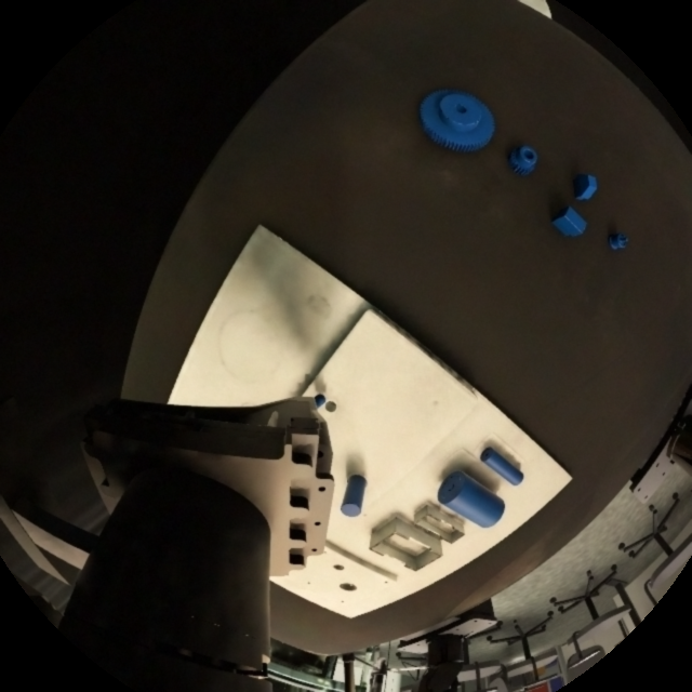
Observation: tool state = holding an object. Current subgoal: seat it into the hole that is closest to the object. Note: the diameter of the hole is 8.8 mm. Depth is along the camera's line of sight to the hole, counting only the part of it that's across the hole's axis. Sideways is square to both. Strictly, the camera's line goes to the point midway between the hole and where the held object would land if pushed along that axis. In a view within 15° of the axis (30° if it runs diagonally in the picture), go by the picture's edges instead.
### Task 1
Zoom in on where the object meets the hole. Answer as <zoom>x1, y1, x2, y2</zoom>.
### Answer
<zoom>280, 320, 390, 430</zoom>
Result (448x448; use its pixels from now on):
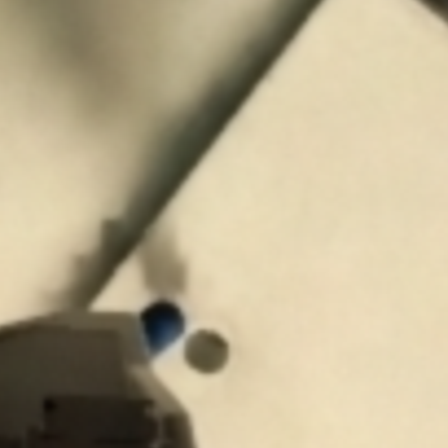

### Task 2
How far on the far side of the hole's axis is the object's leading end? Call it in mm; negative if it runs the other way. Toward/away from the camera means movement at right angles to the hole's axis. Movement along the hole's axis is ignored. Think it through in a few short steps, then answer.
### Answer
Leading end at [165, 320], hole at [205, 352]
Gap along the axis ≈ 6.7 mm
Pushed straight in, it lands at [174, 307]
Its miss has a component of 22.1 px nearer to the camera
Scale that way ≈ 4.82 px/mm
Offset = 22.1 / 4.82 = 4.6 mm
So: -4.6
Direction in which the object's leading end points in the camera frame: [0.32, -0.17, 0.93]
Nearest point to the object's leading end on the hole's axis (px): [197, 366]
